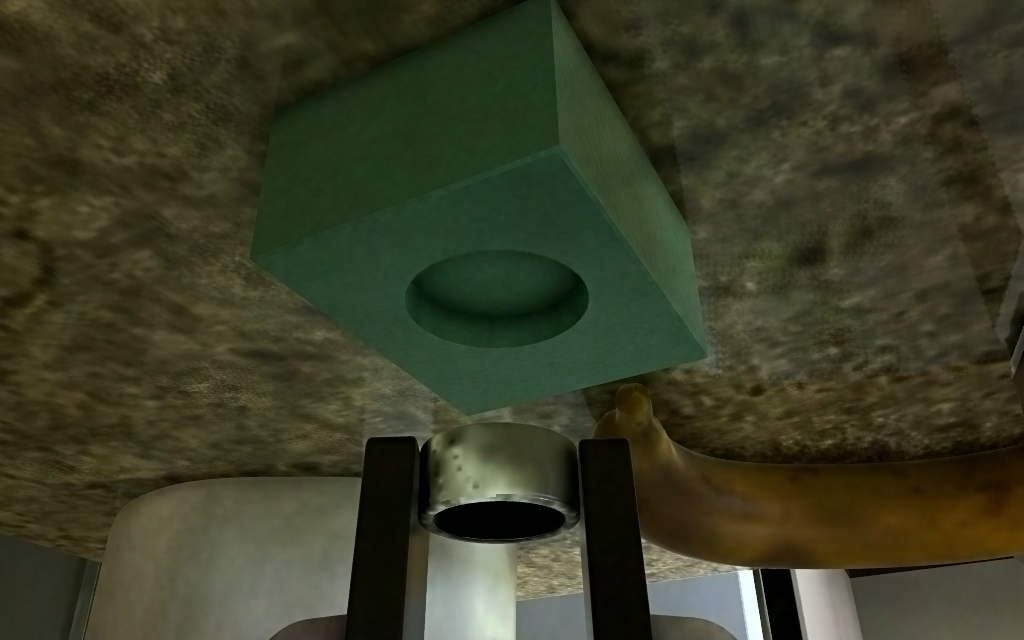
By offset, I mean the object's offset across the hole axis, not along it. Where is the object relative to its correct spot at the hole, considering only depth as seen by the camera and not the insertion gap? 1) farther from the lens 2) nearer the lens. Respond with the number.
1
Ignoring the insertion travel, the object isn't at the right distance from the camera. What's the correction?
Bring it closer to the camera.
